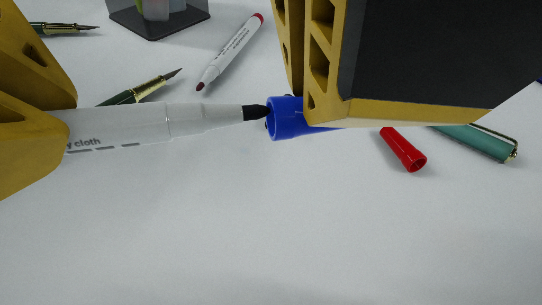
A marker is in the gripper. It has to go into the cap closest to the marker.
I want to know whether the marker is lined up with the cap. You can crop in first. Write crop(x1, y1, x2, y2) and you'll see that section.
crop(190, 20, 300, 130)
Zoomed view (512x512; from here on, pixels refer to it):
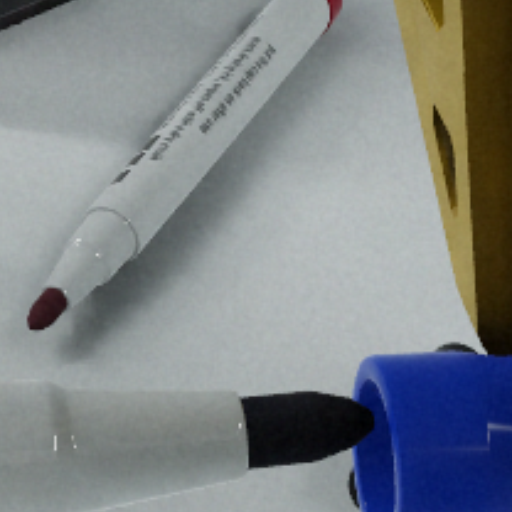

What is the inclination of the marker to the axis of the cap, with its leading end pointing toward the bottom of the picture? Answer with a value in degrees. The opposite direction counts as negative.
-0.7

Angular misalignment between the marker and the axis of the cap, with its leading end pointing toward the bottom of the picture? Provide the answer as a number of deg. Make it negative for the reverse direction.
-0.7

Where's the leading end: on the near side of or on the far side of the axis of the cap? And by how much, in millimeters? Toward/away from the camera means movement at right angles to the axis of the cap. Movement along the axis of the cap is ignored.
3 mm to the near side

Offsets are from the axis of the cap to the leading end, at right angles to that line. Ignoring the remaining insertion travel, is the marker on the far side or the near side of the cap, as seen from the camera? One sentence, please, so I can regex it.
It is on the near side.

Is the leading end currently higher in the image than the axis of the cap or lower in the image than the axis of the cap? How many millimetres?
3 mm higher

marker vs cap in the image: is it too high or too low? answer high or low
high
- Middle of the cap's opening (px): x=373, y=461
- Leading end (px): x=373, y=419
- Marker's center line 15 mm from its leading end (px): x=138, y=444
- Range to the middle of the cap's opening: 9.8 cm
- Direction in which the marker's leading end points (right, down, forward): [0.97, -0.13, 0.20]
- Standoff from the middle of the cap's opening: 0 mm
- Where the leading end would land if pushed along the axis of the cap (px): x=380, y=419
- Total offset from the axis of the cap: 4 mm
